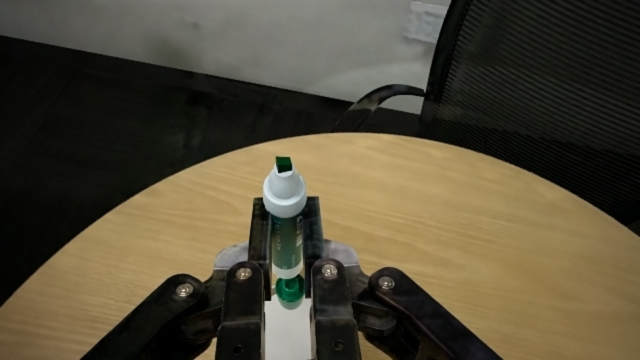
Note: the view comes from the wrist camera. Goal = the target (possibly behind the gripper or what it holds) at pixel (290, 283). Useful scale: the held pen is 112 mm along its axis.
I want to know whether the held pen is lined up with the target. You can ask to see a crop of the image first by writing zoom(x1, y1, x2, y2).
zoom(230, 240, 330, 340)
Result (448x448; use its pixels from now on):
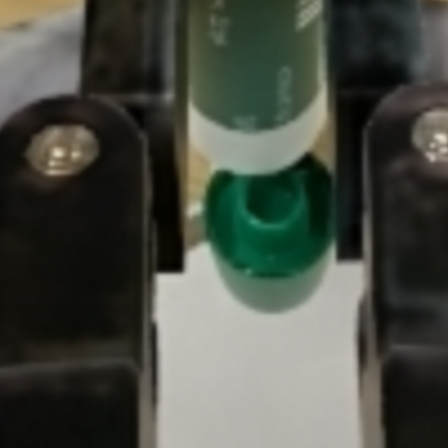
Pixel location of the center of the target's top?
x=271, y=195
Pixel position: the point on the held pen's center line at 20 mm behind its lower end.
x=252, y=53
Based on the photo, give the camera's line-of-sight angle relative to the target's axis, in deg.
19°
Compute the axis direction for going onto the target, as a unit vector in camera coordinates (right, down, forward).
[-0.05, 0.54, 0.84]
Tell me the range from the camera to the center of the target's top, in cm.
25.5 cm
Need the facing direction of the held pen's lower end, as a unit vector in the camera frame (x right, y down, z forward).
[-0.06, 0.49, 0.87]
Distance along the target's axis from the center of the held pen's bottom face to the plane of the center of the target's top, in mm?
14.4 mm
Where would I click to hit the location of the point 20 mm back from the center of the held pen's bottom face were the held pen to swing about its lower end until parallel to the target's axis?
x=251, y=43
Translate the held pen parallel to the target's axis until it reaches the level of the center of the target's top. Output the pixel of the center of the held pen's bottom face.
x=255, y=146
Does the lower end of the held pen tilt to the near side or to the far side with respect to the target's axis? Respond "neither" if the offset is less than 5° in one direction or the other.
neither
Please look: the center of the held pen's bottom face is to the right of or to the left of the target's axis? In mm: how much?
Left, 2.0 mm
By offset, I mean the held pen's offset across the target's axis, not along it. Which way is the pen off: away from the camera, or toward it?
away
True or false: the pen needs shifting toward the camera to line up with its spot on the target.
True
